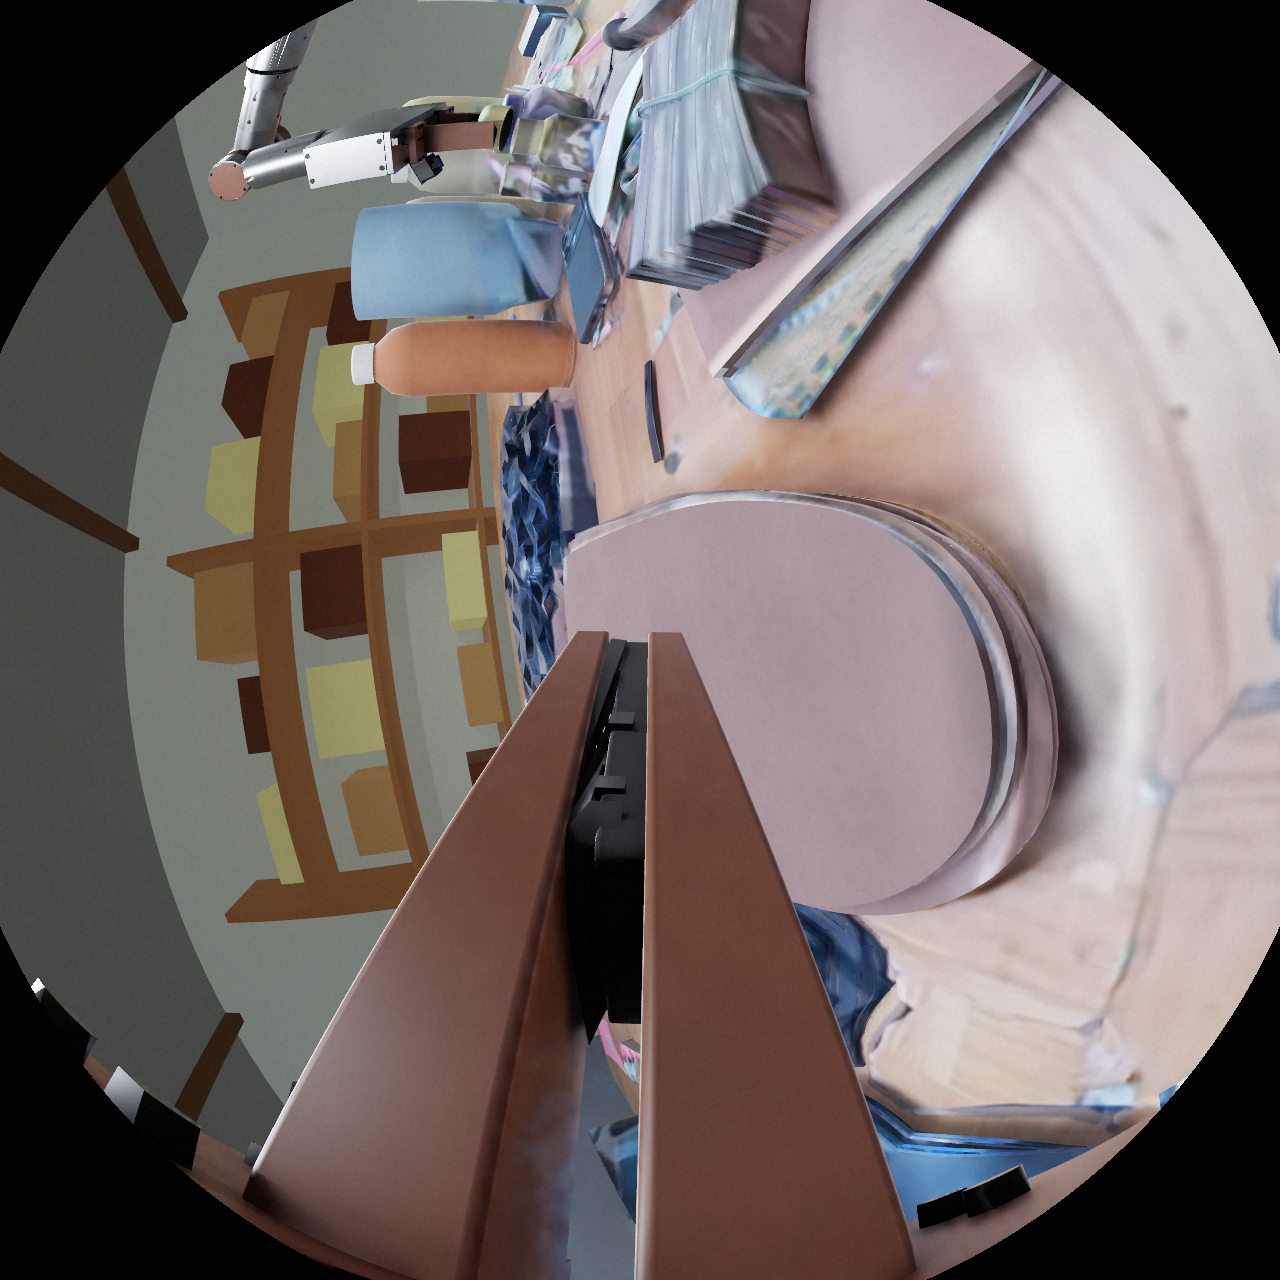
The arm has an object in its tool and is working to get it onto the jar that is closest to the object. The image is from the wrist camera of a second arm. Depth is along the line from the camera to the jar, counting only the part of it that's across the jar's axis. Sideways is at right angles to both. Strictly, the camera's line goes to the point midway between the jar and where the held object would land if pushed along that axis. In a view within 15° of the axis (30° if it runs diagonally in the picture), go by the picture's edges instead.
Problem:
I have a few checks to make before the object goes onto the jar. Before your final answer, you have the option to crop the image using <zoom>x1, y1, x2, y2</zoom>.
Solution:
<zoom>450, 80, 550, 180</zoom>
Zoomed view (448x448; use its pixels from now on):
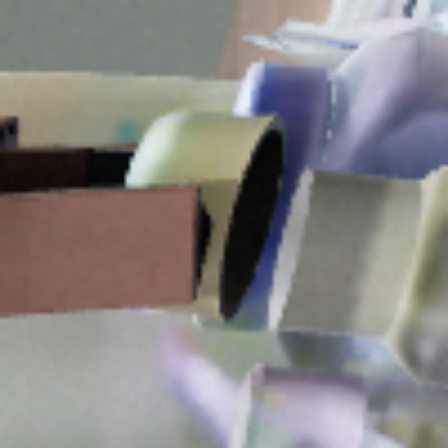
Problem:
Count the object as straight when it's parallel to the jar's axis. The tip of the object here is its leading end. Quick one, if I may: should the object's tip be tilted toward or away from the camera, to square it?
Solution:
Away
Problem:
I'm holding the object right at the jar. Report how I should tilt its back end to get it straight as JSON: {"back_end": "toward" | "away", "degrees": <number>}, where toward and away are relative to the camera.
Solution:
{"back_end": "toward", "degrees": 15}
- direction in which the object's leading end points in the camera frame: [0.96, 0.11, 0.27]
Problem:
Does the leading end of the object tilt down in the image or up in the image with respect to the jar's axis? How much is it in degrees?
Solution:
2 degrees down
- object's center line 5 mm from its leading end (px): (228, 216)
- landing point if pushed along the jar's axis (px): (288, 221)
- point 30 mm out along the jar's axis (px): (136, 239)
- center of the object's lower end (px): (252, 218)
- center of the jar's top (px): (289, 248)
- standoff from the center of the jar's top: 7.3 mm
